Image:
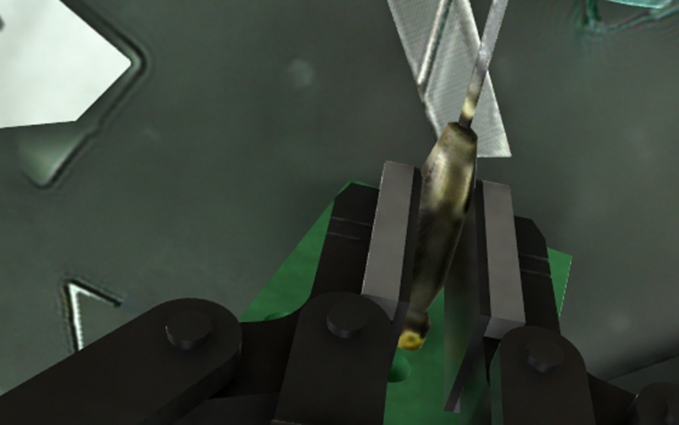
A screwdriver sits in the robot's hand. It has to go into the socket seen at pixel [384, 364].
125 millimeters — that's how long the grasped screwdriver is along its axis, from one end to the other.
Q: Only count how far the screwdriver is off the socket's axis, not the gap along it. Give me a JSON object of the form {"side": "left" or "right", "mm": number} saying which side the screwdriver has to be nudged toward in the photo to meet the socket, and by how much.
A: {"side": "left", "mm": 2.1}
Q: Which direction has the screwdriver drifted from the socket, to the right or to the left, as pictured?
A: It has drifted to the right.
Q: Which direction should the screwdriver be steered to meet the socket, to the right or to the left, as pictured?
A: It should be steered to the left.
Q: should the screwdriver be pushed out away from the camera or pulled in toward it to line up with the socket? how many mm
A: pulled in toward the camera, 7.8 mm
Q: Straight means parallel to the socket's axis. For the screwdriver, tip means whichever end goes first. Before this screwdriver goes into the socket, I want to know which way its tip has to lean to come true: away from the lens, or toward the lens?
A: Toward the lens
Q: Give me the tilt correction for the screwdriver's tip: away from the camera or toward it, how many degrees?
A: Toward the camera, 2°
